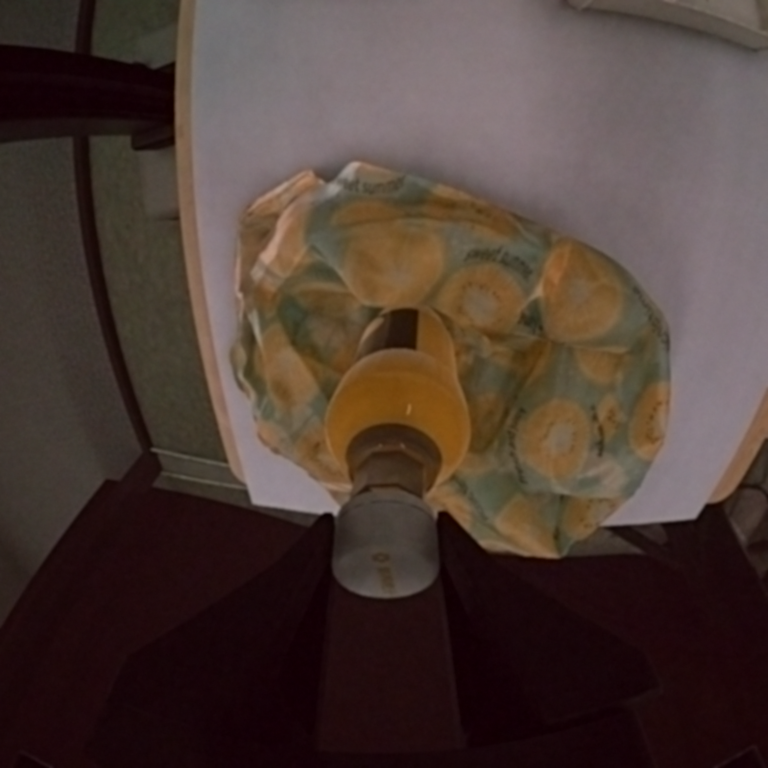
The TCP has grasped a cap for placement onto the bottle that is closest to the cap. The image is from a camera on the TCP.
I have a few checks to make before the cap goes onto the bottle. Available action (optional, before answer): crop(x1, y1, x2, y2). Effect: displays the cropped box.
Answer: crop(310, 410, 500, 600)
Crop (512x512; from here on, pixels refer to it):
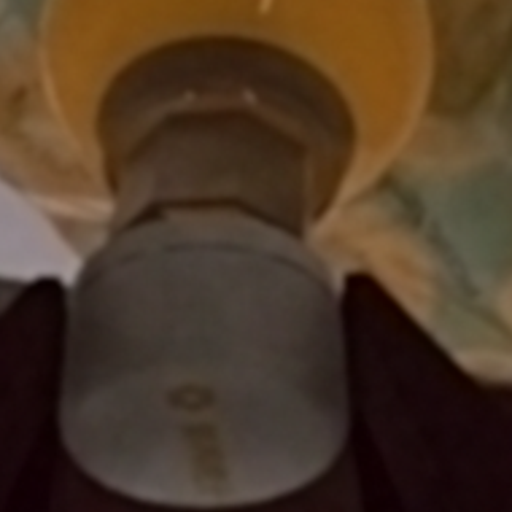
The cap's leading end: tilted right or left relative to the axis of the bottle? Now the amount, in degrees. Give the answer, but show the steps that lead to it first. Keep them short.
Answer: Leading end at (204, 305)
10 mm back along its center line: (204, 375)
If it were straight, that would be at (195, 374)
The difference has a component of 8.6 px right
At about 9.21 px/mm, that's 8.6 / 9.21 = 0.9 mm
Its back end leans asin(0.9 / 10) = 5° that way, so its leading end points left
Answer: Left, 5 degrees
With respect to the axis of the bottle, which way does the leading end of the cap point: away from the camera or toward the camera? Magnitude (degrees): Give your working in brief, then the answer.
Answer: If it were straight, the cap would be seen about 51° from end-on
It's seen about 52° from end-on
Its back end leans 52 - 51 = 1° away from the camera, so its leading end points toward the camera
Answer: Toward, 1 degree
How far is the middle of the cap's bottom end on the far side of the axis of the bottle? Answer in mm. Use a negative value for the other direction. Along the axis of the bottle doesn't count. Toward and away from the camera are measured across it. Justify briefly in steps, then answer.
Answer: Leading end at (204, 305), bottle at (209, 268)
Gap along the axis ≈ 7.3 mm
Pushed straight on, it lands at (210, 259)
Its miss has a component of 9.0 px toward the camera
Scale that way ≈ 5.37 px/mm
Offset = 9.0 / 5.37 = 1.7 mm
Answer: -1.7
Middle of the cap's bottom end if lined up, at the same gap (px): (203, 314)
